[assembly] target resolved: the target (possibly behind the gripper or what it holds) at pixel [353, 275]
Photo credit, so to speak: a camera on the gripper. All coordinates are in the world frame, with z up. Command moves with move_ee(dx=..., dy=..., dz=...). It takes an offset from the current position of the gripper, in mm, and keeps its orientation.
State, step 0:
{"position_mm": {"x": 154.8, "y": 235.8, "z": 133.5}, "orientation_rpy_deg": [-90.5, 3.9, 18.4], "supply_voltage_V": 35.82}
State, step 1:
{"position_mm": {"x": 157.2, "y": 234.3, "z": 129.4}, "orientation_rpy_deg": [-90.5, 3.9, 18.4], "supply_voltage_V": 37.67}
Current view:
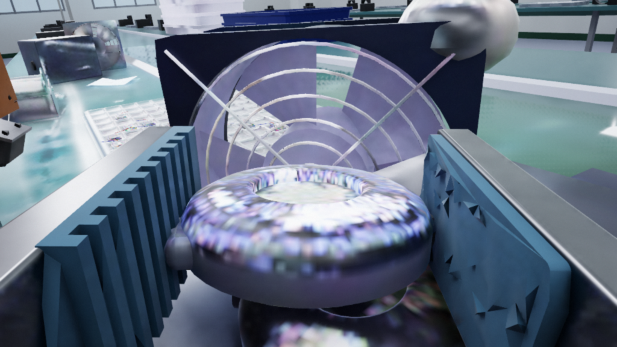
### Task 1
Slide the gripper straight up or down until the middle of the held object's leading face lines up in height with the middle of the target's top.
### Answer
move_ee(dx=0.0, dy=0.0, dz=-6.0)
